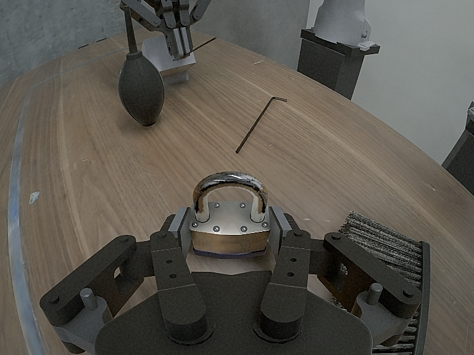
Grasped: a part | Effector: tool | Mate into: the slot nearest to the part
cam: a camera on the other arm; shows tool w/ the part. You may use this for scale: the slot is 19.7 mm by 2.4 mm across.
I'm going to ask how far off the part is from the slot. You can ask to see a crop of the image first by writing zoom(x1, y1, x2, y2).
zoom(130, 0, 230, 100)
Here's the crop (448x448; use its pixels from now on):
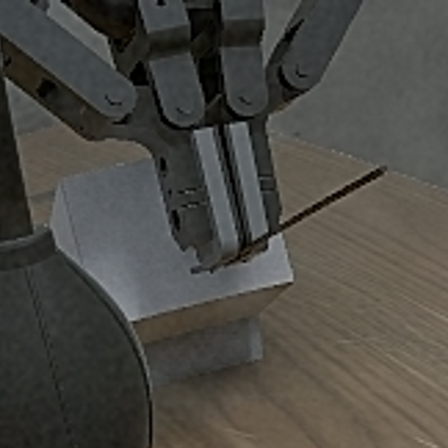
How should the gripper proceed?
Tilt the part's rear end 6° left and 4° toward the top of the picture, pivoting on its leading end. Turn it 16° clockwise, as seen from its rear end. Move the part 3 mm left. Then guide it straight in.
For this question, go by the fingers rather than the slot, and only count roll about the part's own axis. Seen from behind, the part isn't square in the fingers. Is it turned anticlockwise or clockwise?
anticlockwise
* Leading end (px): (233, 258)
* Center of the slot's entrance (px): (220, 264)
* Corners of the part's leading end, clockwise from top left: (206, 270), (257, 242), (259, 247), (209, 275)
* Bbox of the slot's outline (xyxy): [188, 253, 251, 275]
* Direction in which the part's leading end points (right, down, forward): [-0.52, -0.26, 0.81]
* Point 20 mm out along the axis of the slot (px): (235, 245)
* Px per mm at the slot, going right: 3.2
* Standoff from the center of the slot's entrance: 6 mm
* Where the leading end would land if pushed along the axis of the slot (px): (229, 263)
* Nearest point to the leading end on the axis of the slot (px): (224, 259)
